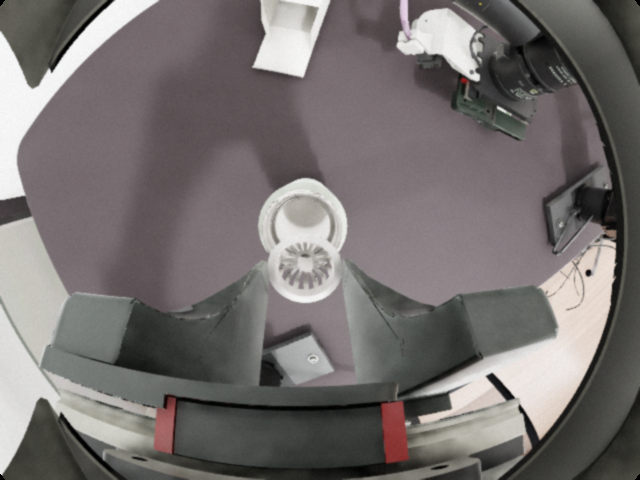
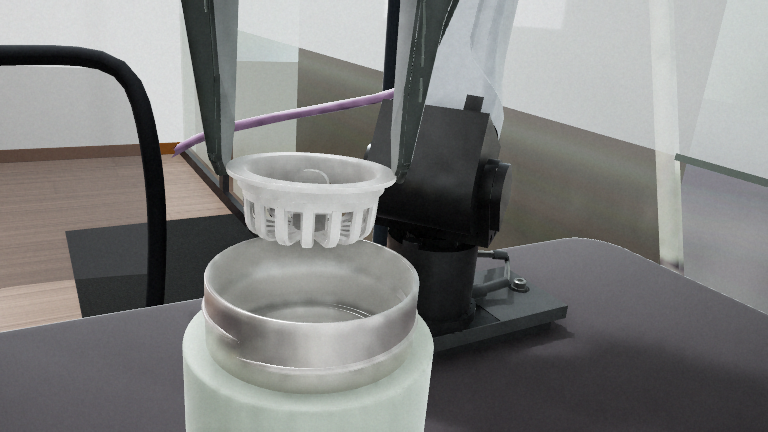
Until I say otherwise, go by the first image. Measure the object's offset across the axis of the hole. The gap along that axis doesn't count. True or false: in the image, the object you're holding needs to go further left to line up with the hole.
True
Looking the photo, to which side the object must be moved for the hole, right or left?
Left
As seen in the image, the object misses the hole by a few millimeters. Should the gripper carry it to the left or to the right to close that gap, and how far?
To the left, 3.7 mm
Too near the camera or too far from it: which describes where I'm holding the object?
Too far from it.
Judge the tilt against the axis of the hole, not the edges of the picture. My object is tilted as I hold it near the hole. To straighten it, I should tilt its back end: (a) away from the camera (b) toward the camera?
b
